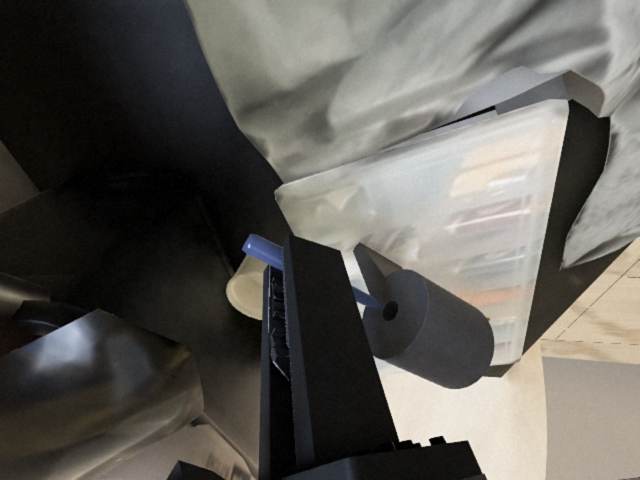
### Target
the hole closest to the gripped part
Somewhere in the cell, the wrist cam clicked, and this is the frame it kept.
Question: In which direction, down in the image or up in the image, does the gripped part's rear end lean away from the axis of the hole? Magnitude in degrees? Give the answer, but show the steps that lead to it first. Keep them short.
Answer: Leading end at (380, 306)
50 mm back along its center line: (298, 267)
If it were straight, that would be at (300, 265)
The difference has a component of 2.2 px down in the image
At about 2.1 px/mm, that's 2.2 / 2.1 = 1.0 mm
Its rear end leans asin(1.0 / 50) = 1° that way, so its leading end points up in the image
Answer: Down, 1°
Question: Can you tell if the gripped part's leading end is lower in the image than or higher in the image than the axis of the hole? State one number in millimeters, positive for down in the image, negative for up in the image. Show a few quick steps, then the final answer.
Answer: Leading end at (380, 306), hole at (390, 310)
Gap along the axis ≈ 5.7 mm
Pushed straight in, it lands at (388, 310)
Its miss has a component of 1.0 px down in the image
Scale that way ≈ 1.87 px/mm
Offset = 1.0 / 1.87 = 0.5 mm
Answer: +0.5
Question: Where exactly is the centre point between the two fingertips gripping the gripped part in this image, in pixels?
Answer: (301, 262)
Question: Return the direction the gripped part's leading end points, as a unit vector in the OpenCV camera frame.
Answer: [0.85, 0.45, 0.27]
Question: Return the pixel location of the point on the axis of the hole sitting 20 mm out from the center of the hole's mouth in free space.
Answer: (360, 295)
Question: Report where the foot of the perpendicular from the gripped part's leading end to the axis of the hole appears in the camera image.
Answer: (382, 306)
